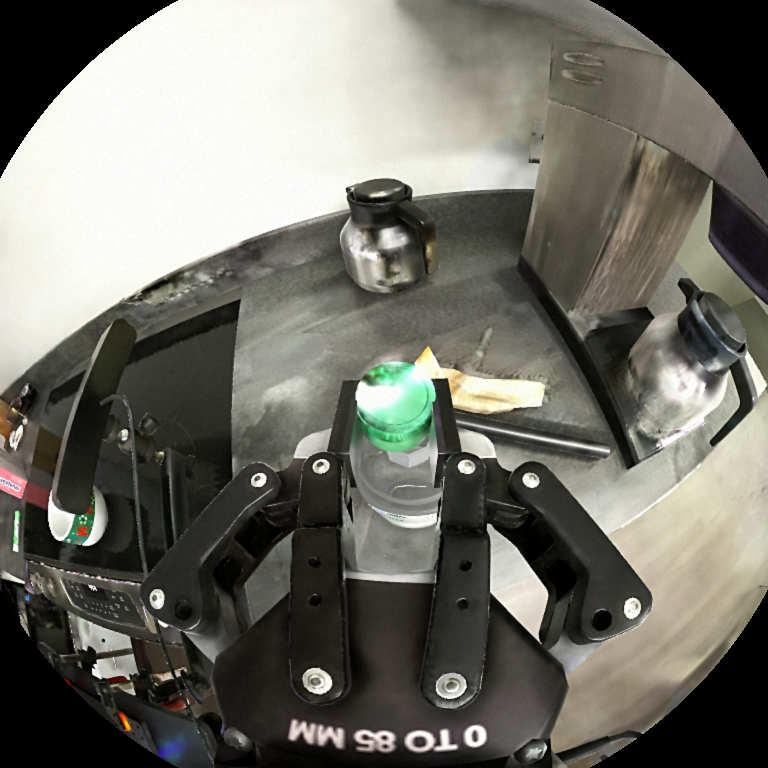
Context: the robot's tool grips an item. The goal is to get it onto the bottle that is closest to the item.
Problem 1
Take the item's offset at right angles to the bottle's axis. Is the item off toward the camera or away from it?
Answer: away

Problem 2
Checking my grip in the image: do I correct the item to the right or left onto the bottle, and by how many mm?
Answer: Right, 4.2 mm
